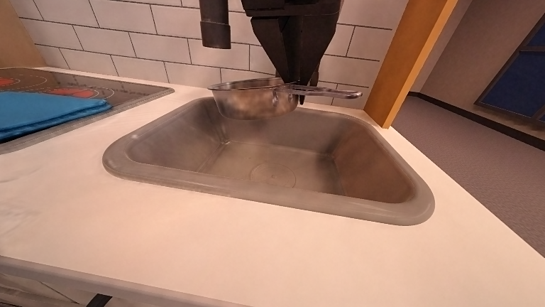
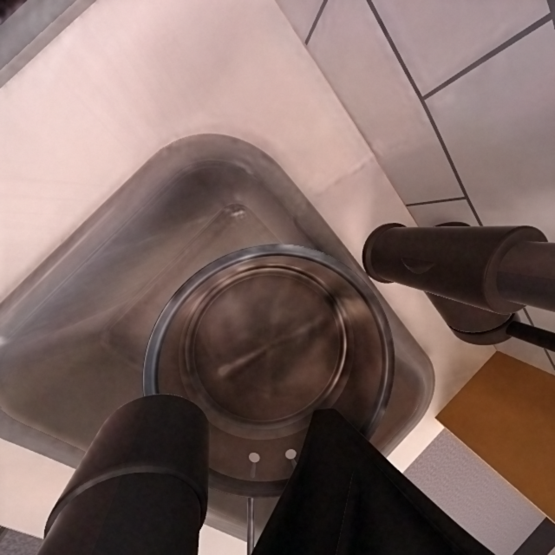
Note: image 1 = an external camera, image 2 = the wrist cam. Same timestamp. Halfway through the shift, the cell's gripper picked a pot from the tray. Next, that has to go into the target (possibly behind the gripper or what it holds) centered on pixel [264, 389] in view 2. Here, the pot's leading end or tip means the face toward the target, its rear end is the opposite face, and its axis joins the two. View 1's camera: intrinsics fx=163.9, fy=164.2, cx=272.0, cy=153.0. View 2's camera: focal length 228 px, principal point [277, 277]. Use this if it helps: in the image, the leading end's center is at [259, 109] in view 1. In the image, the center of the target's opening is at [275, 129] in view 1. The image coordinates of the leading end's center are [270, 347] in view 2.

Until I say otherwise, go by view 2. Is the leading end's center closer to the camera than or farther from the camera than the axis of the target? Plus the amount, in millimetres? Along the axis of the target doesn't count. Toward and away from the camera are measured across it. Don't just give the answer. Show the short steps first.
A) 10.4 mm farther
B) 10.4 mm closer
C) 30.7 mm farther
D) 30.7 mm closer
View 2: leading end at [270, 347], target at [264, 389]
View 1: leading end at [259, 109], target at [275, 129]
Let g be the gap along the axis, d the offset away from view 2's camera, and s the offset to the right in view 2
s ≈ 10.4 mm
In view 2 it looks -17.8 mm out along the axis: 0.63 g + 0.77 d - 0.04 s = -17.8
In view 1 it looks 19.5 mm out along the axis: 0.9 g - 0.22 d + 0.37 s = 19.5
Solving: g = 9.9 mm, d = -30.7 mm
Final answer: D

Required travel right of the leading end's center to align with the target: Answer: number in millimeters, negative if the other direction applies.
-10.4

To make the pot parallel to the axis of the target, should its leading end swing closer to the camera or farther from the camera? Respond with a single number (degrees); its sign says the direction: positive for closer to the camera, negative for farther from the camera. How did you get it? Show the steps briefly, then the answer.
If it were straight, the pot would be seen about 31° from end-on
It's seen about 20° from end-on
Its rear end leans 31 - 20 = 11° closer to the camera, so its leading end points farther from the camera
Final answer: 11

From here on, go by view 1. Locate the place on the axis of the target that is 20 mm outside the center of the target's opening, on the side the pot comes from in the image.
[277, 110]

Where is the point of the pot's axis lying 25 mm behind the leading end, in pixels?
[256, 86]

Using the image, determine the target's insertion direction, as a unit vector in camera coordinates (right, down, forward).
[-0.10, 0.83, 0.56]

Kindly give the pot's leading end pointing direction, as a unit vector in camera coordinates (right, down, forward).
[0.08, 0.88, 0.47]

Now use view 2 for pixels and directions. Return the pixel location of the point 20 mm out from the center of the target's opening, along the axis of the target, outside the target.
[272, 416]

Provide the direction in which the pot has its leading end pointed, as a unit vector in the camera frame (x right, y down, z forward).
[-0.17, -0.02, 0.99]

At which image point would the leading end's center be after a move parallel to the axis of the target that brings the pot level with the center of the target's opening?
[266, 338]

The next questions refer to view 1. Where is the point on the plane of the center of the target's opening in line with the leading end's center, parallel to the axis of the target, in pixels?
[258, 118]
